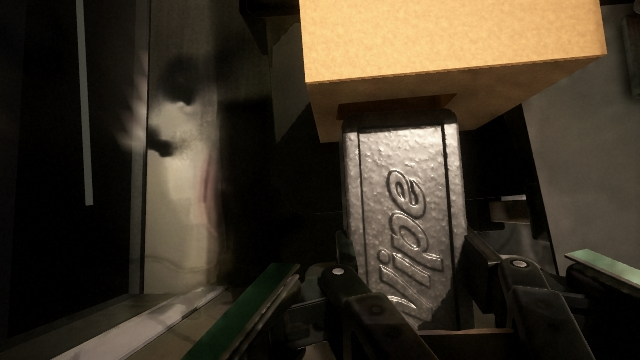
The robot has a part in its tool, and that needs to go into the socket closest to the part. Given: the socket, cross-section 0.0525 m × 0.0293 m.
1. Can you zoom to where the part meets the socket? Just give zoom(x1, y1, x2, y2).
zoom(200, 0, 560, 360)
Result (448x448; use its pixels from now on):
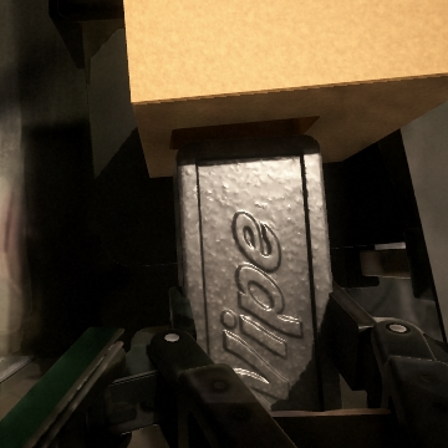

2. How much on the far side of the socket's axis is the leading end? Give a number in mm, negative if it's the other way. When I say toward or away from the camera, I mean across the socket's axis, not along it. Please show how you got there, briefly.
Leading end at (239, 144), socket at (239, 134)
Gap along the axis ≈ 3.3 mm
Pushed straight in, it lands at (239, 136)
Its miss has a component of 1.6 px further from the camera
Scale that way ≈ 0.69 px/mm
Offset = 1.6 / 0.69 = 2.3 mm
Answer: 2.3

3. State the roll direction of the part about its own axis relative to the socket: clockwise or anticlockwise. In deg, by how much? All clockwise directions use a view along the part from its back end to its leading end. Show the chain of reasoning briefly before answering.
Across its leading end, its midline runs from (179, 148) to (300, 141)
Matched to the socket, that would run from (179, 148) to (300, 140)
So it's rolled about 0°
Answer: 0°

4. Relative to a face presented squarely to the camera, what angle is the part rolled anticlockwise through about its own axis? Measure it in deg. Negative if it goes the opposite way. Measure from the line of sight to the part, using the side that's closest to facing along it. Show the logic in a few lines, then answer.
Across its leading end, its midline runs from (179, 148) to (300, 141)
Square to the camera, that would run from (180, 150) to (303, 138)
So it's rolled about 10° clockwise
Answer: -10

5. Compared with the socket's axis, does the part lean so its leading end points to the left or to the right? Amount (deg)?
2° right

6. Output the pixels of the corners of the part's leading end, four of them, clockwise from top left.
(180, 137), (313, 129), (290, 150), (178, 157)

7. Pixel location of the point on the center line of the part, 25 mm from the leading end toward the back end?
(244, 210)

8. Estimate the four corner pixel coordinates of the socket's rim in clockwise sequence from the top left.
(169, 129), (323, 115), (298, 138), (169, 150)

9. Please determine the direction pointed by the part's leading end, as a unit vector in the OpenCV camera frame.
[-0.05, -0.99, 0.10]

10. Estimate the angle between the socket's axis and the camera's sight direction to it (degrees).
75

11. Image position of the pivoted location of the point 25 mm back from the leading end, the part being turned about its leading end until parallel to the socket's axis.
(246, 210)

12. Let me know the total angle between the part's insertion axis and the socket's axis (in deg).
2
